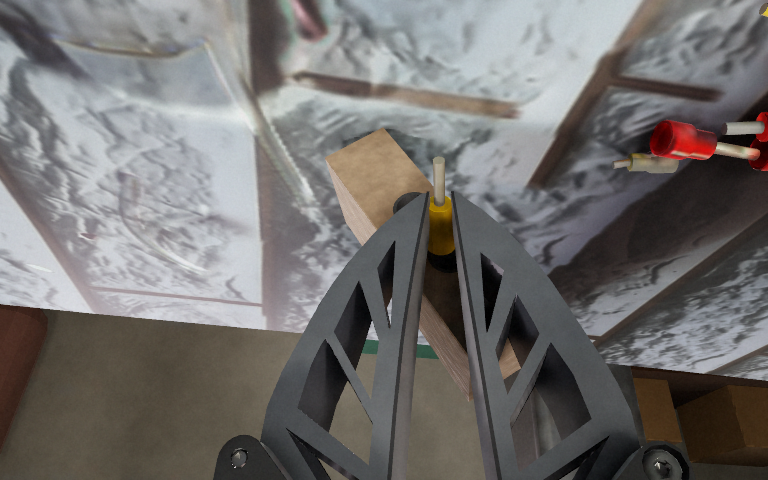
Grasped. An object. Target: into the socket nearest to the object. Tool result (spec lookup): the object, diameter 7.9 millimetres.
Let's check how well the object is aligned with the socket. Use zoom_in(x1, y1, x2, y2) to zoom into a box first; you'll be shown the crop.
zoom_in(360, 120, 540, 300)
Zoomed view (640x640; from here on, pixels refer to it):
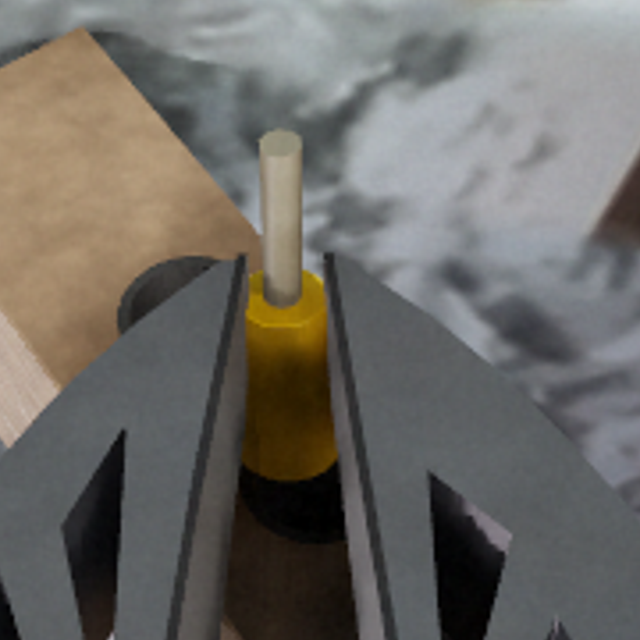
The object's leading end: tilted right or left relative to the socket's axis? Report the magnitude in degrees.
0.5 degrees left
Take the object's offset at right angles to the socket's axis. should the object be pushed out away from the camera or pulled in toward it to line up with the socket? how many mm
pulled in toward the camera, 2 mm
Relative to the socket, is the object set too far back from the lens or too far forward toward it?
Too far back from the lens, 2 mm.
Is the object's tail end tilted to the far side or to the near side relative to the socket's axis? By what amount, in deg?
9.5 degrees to the far side
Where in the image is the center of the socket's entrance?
(317, 475)
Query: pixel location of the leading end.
(289, 440)
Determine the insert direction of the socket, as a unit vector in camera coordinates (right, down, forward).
[0.12, 0.53, 0.84]
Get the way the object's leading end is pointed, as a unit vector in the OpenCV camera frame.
[0.11, 0.66, 0.74]
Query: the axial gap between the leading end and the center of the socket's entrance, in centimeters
0.2
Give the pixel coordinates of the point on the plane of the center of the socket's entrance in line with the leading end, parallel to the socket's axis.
(290, 457)
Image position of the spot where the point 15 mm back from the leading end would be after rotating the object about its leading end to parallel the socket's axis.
(281, 318)
